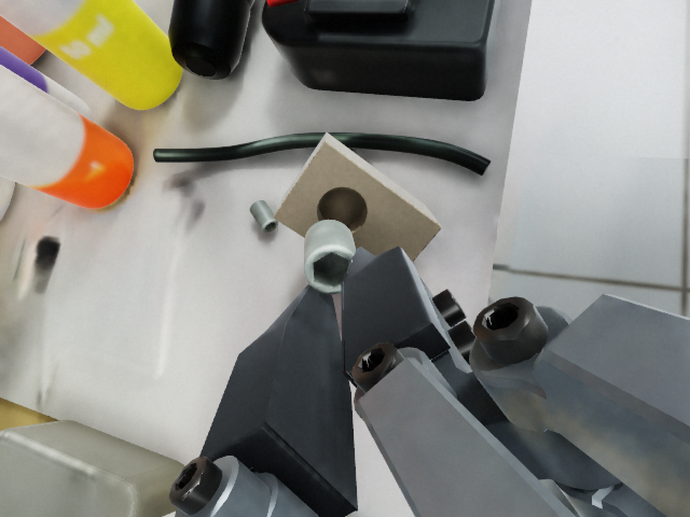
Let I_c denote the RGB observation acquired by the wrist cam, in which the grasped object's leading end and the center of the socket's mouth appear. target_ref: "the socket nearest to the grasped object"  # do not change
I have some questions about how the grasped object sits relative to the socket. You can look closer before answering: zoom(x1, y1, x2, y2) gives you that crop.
zoom(260, 130, 420, 290)
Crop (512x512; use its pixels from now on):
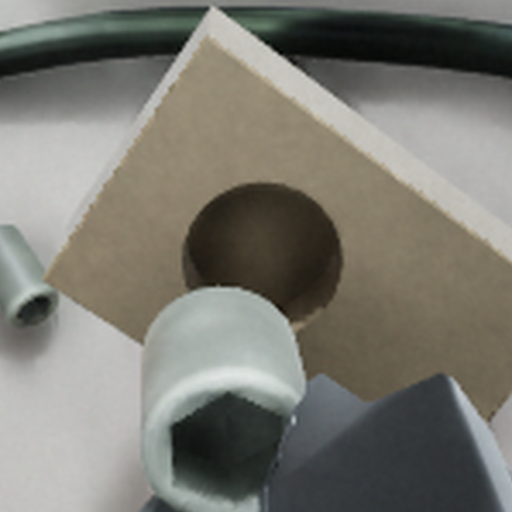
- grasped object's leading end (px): [219, 356]
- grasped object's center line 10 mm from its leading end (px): [225, 408]
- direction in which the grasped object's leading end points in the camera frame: [-0.08, -0.46, 0.88]
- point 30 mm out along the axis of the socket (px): [268, 364]
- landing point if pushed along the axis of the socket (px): [222, 280]
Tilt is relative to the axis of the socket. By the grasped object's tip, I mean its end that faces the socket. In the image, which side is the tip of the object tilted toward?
Left
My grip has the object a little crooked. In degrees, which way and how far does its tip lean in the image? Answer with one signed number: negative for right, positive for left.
4°
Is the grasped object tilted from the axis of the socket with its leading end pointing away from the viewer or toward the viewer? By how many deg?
5° toward
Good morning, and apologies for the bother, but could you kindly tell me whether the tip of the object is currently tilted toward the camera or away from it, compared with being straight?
Toward
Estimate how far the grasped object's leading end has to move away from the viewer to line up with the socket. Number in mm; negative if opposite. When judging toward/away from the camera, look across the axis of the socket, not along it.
-1.9
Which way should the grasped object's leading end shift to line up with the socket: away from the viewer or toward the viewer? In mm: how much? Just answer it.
1.9 mm toward
